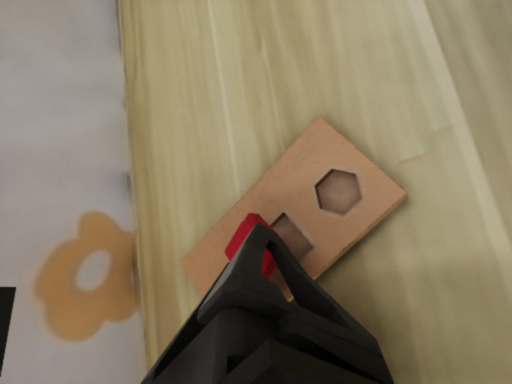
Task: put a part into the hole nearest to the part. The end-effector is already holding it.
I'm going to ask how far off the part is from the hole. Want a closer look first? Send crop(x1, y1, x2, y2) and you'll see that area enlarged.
crop(190, 180, 350, 340)
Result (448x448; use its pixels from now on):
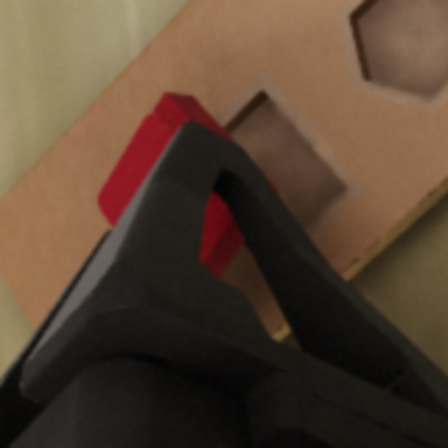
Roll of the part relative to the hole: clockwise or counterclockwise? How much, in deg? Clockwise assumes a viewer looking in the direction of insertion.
Counterclockwise, 8.0°
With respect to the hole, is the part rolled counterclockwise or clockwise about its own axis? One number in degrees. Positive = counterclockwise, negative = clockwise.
8.0
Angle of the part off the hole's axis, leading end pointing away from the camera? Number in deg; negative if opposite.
-16.2
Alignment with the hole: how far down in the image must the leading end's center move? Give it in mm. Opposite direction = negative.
-3
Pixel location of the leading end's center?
(198, 196)
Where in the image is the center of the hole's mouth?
(257, 180)
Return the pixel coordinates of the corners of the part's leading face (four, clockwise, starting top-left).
(193, 94), (281, 190), (203, 303), (127, 201)
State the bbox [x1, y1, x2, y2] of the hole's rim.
[176, 88, 347, 275]
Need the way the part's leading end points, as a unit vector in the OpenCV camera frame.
[0.68, 0.13, 0.72]
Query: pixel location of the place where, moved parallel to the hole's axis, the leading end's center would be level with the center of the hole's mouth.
(258, 192)
